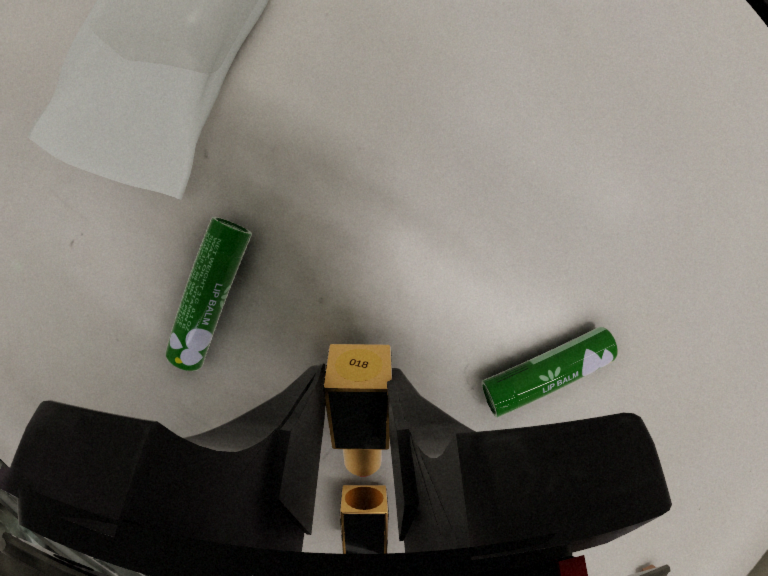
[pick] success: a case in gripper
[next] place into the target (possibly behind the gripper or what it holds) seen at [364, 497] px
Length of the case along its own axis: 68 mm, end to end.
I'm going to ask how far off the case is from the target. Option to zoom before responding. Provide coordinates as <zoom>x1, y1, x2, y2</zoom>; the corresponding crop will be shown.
<zoom>260, 310, 490, 540</zoom>
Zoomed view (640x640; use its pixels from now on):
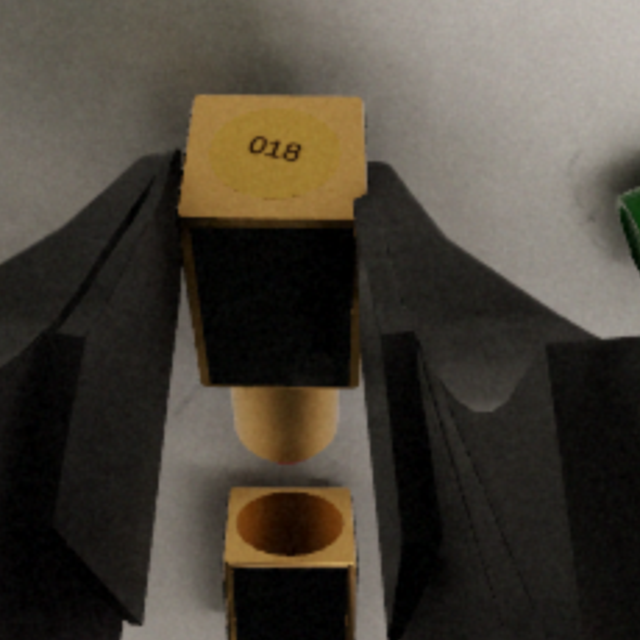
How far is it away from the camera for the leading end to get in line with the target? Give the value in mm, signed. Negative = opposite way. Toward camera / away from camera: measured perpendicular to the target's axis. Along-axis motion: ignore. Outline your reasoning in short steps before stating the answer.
Leading end at [286, 435], target at [289, 522]
Gap along the axis ≈ 20.4 mm
Pushed straight in, it lands at [288, 525]
Its miss has a component of 2.2 px towards the camera
Scale that way ≈ 3.35 px/mm
Offset = 2.2 / 3.35 = 0.7 mm
Final answer: 0.7
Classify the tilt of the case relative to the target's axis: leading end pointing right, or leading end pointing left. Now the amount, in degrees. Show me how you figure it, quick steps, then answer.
Leading end at [286, 435]
50 mm back along its center line: [278, 246]
If it were straight, that would be at [284, 165]
The difference has a component of 6.0 px left
At about 6.9 px/mm, that's 6.0 / 6.9 = 0.9 mm
Its rear end leans asin(0.9 / 50) = 1° that way, so its leading end points right
Final answer: right, 1 degree
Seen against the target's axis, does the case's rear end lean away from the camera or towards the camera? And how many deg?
towards, 25 degrees
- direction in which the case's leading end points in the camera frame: [-0.02, 0.85, 0.53]
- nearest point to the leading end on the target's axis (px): [288, 433]
